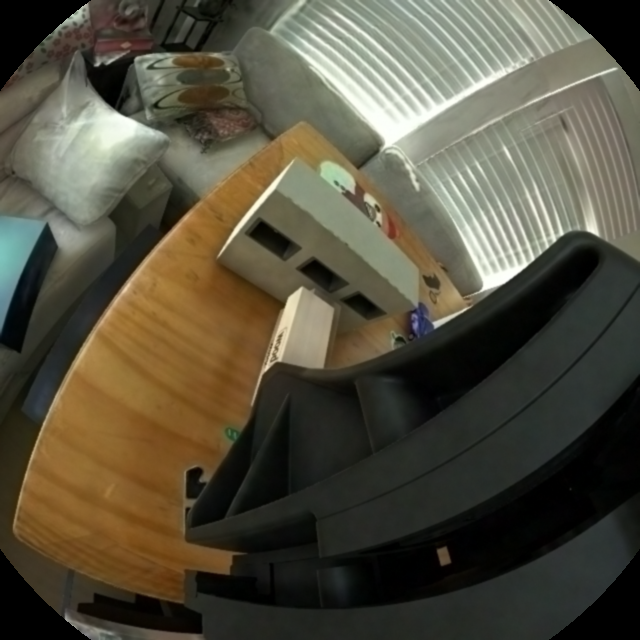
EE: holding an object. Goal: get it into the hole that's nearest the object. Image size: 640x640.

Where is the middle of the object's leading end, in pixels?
(311, 302)

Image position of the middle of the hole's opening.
(322, 276)

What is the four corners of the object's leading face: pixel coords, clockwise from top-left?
(288, 297), (302, 285), (335, 308), (319, 317)

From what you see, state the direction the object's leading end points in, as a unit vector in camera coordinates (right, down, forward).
[0.17, -0.77, 0.61]

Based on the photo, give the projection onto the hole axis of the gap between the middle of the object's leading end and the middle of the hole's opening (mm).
21.2 mm

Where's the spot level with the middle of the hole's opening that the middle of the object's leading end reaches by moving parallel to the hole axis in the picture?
(319, 275)

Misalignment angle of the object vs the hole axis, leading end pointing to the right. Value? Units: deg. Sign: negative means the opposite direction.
-1.5

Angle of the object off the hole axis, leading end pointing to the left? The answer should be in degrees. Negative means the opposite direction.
1.5

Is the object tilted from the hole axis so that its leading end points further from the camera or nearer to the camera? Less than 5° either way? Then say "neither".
further

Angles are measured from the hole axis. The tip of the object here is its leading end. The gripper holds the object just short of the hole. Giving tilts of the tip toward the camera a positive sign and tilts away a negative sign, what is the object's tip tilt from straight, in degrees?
-8.4°

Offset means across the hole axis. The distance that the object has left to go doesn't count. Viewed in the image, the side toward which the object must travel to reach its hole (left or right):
Right

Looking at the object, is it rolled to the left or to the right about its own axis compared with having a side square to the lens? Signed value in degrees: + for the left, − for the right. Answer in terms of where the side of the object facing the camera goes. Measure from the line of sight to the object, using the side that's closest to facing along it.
-29.0
